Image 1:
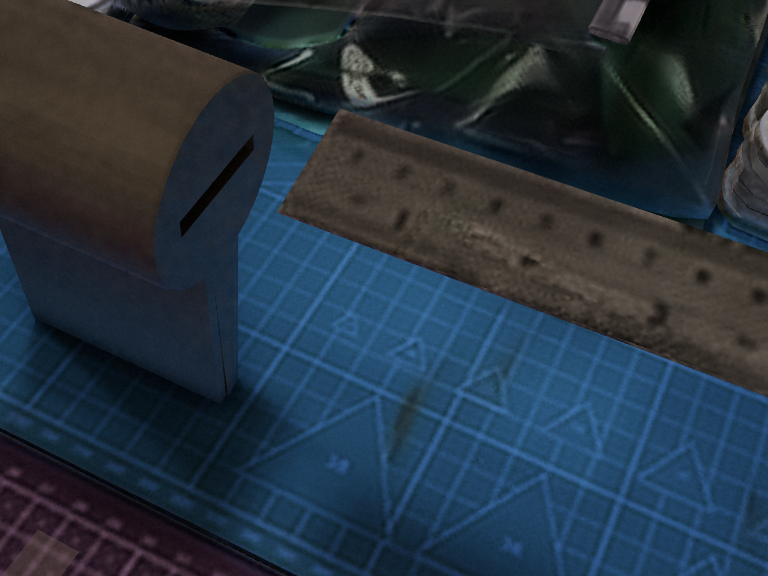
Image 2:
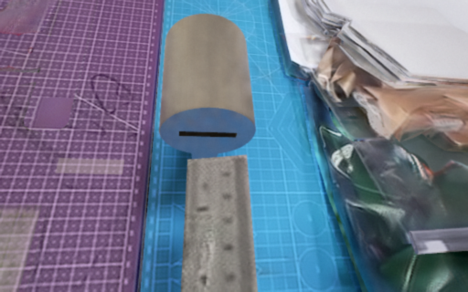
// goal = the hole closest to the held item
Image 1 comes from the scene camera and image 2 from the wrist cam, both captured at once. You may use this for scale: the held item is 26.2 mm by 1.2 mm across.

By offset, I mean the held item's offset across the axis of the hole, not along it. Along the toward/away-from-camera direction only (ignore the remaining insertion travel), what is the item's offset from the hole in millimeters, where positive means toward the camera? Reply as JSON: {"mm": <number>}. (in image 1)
{"mm": 10.0}
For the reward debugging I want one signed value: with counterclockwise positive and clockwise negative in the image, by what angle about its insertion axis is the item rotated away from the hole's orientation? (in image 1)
14.2°
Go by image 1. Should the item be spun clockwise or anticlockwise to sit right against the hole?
clockwise
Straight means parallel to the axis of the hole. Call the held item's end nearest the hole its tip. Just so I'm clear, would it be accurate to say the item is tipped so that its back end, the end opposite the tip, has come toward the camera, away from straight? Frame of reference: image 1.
Yes
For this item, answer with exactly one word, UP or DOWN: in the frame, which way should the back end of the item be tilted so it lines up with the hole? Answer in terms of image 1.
DOWN
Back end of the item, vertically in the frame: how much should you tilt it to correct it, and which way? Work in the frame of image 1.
1.9°, down
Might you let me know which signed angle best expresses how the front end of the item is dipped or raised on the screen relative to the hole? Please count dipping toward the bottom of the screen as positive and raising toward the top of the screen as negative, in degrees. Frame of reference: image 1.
+1.9°
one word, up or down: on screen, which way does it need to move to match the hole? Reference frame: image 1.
down
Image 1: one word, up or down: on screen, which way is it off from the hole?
up
